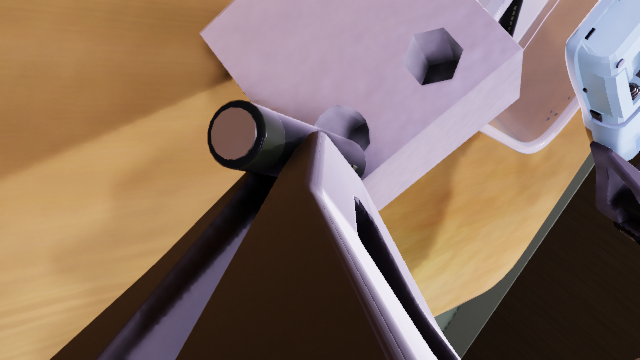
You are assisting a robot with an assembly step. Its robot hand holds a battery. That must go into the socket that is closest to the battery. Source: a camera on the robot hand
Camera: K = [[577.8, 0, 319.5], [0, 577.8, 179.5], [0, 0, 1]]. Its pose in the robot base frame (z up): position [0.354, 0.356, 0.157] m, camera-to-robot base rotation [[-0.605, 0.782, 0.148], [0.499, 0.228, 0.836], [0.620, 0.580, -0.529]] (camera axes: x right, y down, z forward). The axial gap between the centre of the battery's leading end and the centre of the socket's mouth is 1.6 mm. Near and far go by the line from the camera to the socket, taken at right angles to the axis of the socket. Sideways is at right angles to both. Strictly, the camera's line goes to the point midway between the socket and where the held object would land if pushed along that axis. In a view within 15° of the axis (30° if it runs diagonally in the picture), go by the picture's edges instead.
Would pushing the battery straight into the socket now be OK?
Not yet. Tilt the battery's tail end 7° closer to the camera, pivoting on its leading end. Move the battery 5.4 mm up in the image and 4.2 mm farther from the camera. Then push it straight in.

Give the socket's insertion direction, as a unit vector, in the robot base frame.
[0.00, 0.96, -0.27]

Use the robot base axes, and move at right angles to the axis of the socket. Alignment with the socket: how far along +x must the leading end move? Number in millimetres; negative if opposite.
-4.0

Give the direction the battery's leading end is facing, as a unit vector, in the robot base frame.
[-0.06, 0.98, -0.17]

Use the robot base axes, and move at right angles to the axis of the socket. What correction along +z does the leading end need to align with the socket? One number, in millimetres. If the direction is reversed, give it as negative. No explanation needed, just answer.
-5.4

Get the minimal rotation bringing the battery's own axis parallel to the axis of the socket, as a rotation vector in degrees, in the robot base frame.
[-6, -1, -3]

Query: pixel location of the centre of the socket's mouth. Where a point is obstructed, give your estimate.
(340, 135)

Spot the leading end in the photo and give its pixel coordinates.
(346, 164)

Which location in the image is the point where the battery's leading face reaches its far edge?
(327, 156)

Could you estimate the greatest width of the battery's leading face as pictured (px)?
46

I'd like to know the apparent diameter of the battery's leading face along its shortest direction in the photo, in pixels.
42

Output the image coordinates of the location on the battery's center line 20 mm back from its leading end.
(305, 153)

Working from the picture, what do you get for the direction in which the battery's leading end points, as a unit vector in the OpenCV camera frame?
[0.42, 0.08, 0.90]

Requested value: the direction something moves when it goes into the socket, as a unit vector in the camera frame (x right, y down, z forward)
[0.31, 0.06, 0.95]

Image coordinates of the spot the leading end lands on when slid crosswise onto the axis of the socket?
(338, 134)

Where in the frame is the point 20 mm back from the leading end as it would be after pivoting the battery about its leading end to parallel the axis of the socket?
(317, 154)

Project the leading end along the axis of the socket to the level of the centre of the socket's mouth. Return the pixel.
(348, 165)
